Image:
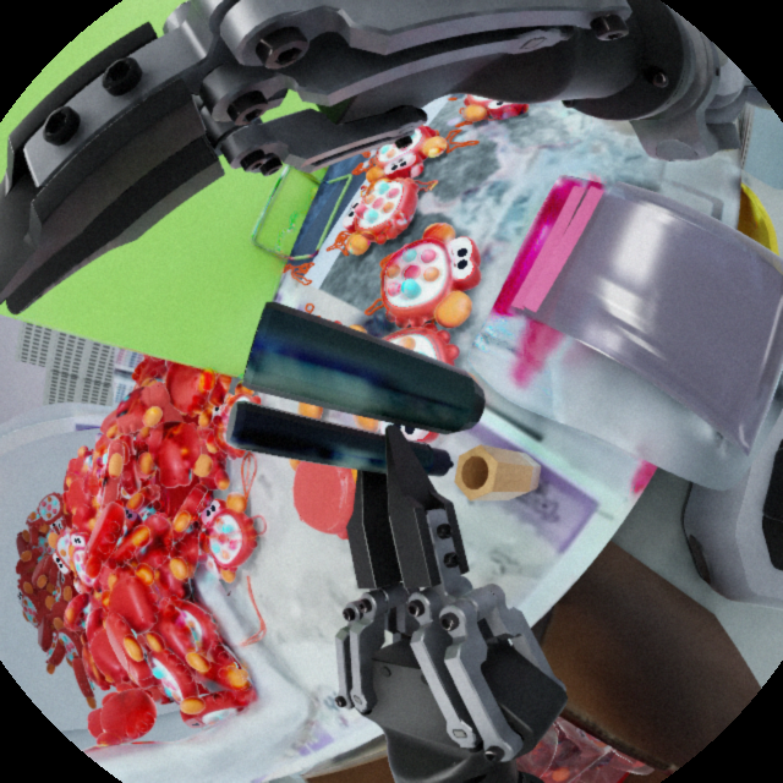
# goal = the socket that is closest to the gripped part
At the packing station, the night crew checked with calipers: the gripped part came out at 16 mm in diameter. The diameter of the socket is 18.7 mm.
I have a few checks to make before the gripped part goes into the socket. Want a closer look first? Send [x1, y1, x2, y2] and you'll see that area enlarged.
[330, 370, 520, 560]
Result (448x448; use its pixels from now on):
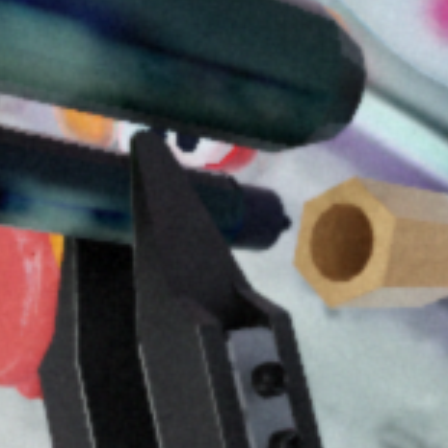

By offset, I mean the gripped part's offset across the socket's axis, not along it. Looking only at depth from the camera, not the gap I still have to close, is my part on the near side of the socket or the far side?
It's on the near side.

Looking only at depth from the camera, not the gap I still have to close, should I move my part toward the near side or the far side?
Toward the far side.

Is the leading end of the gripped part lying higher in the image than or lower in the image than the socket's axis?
Higher

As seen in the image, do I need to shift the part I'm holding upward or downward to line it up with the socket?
downward

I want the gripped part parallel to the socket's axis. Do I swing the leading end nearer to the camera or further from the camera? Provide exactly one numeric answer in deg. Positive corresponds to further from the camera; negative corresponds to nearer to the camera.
-1
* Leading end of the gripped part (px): (288, 223)
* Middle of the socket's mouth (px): (340, 242)
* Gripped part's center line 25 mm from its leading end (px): (199, 210)
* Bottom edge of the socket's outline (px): (335, 282)
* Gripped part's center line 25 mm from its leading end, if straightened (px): (196, 211)
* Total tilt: 1 degree
